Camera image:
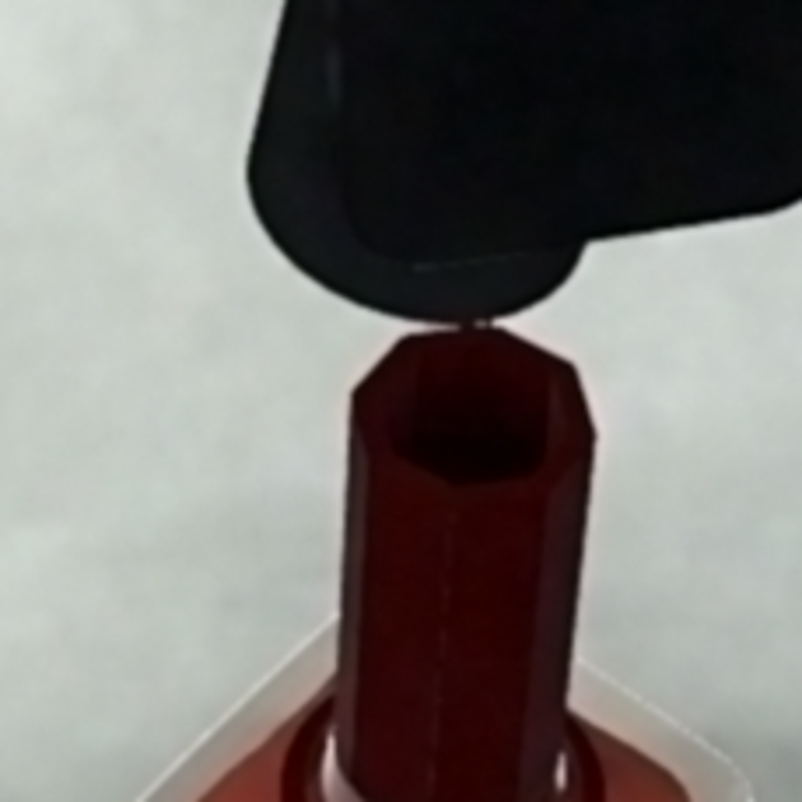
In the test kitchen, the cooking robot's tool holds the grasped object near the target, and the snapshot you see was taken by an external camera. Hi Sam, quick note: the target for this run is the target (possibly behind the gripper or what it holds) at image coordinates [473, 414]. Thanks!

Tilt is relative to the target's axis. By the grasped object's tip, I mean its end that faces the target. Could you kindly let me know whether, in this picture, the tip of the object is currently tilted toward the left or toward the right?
The tip is tilted toward the left.
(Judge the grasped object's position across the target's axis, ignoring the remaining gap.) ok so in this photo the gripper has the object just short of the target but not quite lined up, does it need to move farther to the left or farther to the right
farther to the right
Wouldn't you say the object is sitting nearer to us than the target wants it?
Yes
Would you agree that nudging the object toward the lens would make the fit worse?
Yes
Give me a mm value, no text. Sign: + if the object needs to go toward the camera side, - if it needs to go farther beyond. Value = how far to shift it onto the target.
-1
